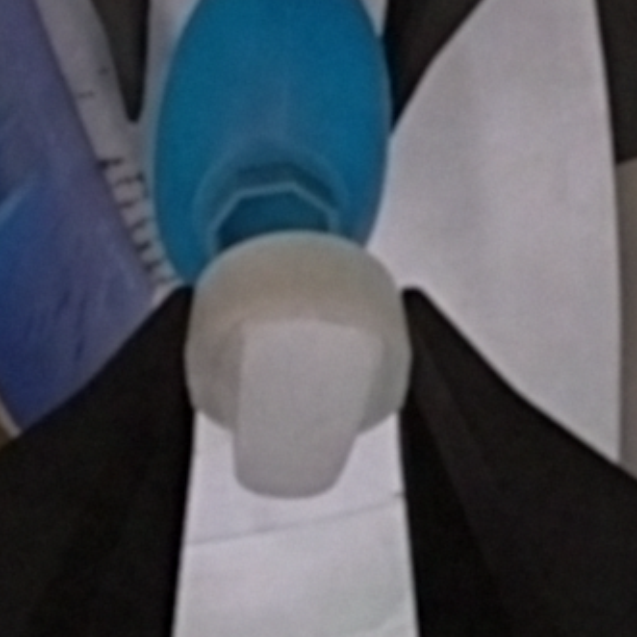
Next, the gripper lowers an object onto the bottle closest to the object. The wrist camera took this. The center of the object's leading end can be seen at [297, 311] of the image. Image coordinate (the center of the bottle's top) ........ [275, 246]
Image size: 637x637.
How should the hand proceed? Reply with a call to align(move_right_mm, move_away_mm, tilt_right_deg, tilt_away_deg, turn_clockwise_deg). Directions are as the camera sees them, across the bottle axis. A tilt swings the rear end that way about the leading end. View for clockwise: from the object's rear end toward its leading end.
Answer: align(-2.4, 2.5, 5, -12, 0)
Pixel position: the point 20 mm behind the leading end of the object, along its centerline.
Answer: [297, 416]
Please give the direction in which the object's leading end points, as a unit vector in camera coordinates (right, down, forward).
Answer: [0.01, -0.52, 0.86]
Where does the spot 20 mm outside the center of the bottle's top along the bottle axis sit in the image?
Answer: [281, 304]
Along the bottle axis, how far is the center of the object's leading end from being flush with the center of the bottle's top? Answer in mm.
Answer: 26.6 mm
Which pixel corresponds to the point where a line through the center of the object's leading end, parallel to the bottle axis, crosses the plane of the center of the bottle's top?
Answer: [286, 233]
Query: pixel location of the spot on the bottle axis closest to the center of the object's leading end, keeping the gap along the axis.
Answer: [283, 326]
